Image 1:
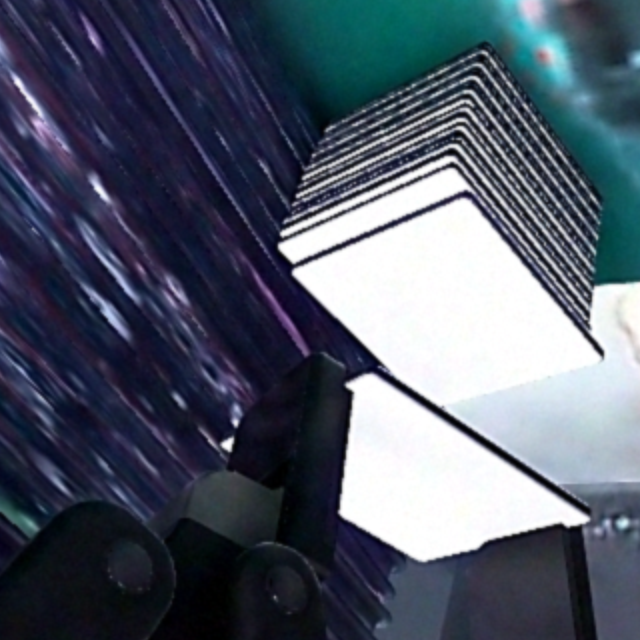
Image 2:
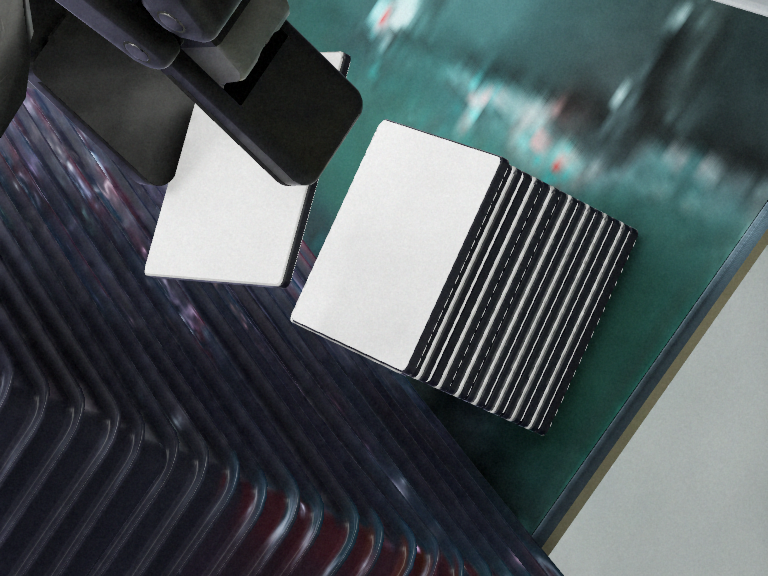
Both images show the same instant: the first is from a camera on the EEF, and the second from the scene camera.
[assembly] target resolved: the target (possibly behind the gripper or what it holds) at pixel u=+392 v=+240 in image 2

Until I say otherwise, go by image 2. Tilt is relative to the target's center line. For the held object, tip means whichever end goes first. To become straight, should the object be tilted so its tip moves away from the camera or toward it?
It should be tilted so its tip moves toward the camera.

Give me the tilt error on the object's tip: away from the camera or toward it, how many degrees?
Away from the camera, 4°

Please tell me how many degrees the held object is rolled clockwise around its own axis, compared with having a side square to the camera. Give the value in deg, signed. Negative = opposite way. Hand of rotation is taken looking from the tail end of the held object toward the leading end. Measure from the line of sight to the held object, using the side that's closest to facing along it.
-11

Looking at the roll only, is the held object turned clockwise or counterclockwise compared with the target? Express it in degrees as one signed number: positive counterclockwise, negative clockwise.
11

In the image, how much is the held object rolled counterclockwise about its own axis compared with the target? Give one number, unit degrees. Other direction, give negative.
11

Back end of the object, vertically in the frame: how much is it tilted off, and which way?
4°, down

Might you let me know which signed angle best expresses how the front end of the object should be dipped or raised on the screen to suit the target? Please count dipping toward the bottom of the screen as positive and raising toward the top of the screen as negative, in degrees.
+4°
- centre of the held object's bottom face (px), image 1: (402, 470)
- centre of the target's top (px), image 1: (445, 316)
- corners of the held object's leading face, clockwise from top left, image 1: (222, 433), (373, 360), (595, 509), (423, 551)
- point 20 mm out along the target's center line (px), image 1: (421, 396)
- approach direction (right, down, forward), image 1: [0.21, -0.65, 0.74]
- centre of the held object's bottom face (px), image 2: (249, 169)
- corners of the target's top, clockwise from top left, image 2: (382, 116), (504, 155), (403, 374), (288, 320)
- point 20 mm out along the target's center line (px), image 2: (312, 202)
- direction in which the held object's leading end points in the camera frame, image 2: [0.77, 0.28, 0.58]
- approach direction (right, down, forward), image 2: [0.77, 0.36, 0.52]
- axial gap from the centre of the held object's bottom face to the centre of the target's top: 36 mm
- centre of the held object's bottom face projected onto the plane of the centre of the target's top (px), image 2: (393, 239)
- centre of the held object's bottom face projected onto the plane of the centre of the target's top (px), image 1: (448, 316)
